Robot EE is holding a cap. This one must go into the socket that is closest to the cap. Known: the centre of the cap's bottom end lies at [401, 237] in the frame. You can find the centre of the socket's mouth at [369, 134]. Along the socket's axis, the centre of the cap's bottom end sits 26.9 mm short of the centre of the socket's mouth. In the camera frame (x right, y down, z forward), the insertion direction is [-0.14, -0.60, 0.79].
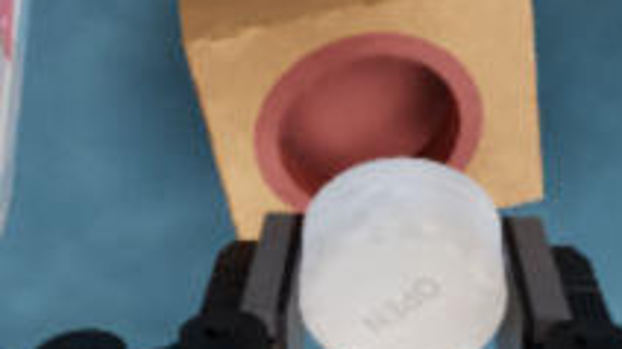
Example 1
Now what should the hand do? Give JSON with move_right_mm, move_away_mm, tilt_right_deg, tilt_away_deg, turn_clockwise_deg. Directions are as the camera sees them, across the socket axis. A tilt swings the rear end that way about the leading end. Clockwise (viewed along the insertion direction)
{"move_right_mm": 0.2, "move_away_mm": -2.7, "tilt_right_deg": 11, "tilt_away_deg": 4, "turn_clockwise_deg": 0}
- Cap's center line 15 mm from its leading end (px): [402, 298]
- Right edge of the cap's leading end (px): [499, 218]
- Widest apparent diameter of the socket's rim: 187 px
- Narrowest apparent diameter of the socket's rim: 150 px
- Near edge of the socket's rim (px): [345, 59]
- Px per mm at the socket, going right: 5.4
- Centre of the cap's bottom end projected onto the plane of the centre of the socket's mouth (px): [372, 145]
